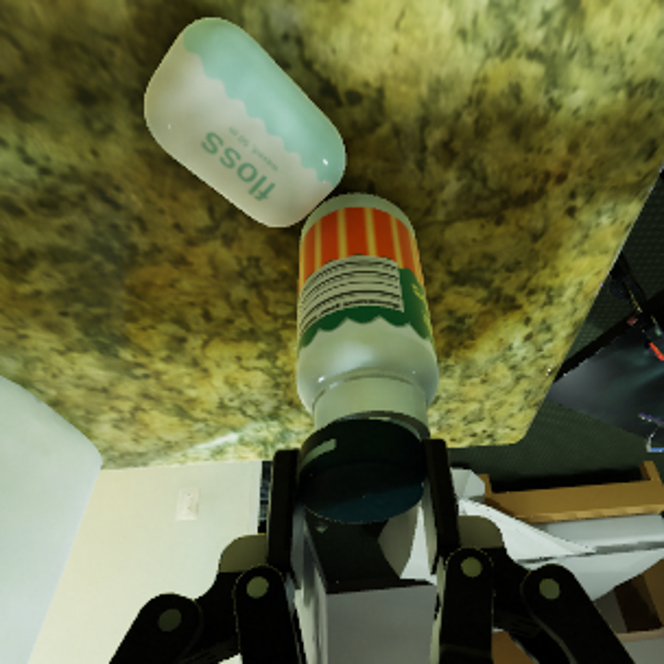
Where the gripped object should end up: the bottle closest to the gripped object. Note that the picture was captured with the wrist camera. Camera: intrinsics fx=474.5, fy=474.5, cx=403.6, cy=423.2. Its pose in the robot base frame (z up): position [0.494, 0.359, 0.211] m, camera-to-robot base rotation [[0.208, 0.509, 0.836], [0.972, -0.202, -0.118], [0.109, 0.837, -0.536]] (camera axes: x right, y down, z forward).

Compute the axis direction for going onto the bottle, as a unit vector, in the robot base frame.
[0.00, 0.00, -1.00]
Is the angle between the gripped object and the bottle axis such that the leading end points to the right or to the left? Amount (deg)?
right, 1°
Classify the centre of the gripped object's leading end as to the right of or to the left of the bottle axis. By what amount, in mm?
left, 4.1 mm
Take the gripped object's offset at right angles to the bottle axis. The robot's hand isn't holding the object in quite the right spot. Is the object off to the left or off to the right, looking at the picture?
It's off to the left.
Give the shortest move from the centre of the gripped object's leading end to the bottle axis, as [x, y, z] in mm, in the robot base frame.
[-1.1, 4.5, 0.0]
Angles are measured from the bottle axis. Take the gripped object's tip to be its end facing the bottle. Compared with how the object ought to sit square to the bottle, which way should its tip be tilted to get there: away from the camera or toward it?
Toward it
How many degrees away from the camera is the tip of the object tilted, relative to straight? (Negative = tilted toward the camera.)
6°
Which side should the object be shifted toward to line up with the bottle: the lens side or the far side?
the lens side
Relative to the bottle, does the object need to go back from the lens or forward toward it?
Forward toward the lens, 2.2 mm.
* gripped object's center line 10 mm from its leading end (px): [362, 482]
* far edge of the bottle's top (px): [374, 470]
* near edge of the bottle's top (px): [371, 410]
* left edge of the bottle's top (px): [314, 448]
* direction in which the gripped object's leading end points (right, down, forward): [-0.09, -0.78, 0.62]
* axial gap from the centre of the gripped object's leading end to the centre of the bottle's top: 3.2 mm
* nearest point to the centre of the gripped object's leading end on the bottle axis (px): [373, 452]
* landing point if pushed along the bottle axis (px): [360, 448]
